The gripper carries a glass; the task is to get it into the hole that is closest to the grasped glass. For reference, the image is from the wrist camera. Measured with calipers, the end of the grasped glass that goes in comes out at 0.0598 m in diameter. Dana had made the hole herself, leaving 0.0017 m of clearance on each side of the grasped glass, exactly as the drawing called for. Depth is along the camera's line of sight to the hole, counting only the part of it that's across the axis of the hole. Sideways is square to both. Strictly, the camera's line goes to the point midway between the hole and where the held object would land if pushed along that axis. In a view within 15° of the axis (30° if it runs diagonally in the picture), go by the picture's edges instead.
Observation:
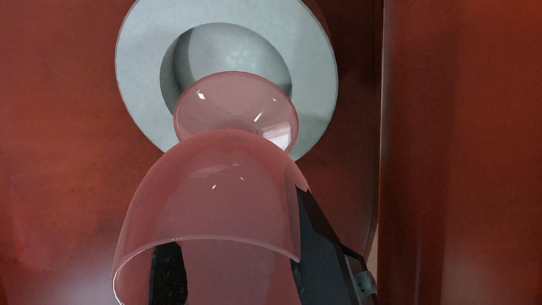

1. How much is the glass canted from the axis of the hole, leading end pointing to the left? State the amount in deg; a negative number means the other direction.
6

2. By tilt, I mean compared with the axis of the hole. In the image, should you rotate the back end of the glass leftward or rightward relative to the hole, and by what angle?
Leftward, 6°

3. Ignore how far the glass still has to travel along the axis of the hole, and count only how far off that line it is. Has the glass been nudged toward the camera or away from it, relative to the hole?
Away from it

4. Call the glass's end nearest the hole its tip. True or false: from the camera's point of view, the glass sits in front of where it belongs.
False

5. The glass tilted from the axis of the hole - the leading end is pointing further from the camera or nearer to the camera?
nearer
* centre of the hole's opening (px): [225, 91]
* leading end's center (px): [236, 125]
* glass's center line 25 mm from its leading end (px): [233, 159]
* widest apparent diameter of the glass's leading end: 123 px
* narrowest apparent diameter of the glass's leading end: 99 px
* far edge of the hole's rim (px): [208, 142]
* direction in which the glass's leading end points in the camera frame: [-0.01, -0.65, 0.76]
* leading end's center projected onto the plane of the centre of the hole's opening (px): [238, 119]
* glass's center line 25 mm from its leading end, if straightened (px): [228, 154]
